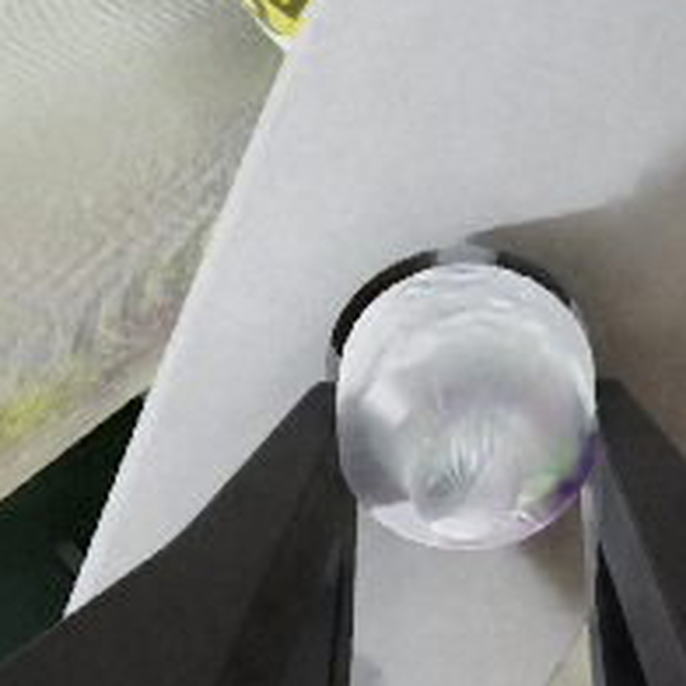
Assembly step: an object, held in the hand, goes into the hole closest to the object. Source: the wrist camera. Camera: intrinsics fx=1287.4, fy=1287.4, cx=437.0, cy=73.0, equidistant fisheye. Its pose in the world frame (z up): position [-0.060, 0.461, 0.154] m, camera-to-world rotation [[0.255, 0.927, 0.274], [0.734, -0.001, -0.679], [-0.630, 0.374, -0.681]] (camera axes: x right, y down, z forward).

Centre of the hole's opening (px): x=459, y=368
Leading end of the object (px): x=467, y=373
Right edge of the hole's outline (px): x=590, y=343
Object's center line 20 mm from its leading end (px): x=464, y=495
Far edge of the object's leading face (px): x=485, y=476
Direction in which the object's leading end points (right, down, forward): [0.03, -0.26, 0.96]
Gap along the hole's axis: 6.0 mm
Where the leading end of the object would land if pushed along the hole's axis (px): x=461, y=343
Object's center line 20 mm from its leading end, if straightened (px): x=490, y=495
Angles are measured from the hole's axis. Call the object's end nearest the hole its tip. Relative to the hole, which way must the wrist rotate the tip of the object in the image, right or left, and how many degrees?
Left, 5.6 degrees
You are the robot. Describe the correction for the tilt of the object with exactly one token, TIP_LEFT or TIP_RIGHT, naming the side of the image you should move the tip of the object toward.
TIP_LEFT
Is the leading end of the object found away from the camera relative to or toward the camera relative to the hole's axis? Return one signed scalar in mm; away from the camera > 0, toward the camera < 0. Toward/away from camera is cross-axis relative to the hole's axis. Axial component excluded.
-2.7
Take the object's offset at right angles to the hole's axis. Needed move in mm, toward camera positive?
-2.7 mm
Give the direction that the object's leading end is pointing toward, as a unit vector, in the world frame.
[0.03, -0.63, -0.78]
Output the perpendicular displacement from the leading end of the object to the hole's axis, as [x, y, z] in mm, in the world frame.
[2.6, -0.6, 0.6]
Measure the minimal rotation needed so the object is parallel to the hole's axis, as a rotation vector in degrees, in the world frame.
[-6, 1, -1]
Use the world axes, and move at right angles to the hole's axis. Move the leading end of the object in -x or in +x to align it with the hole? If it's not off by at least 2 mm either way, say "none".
+x
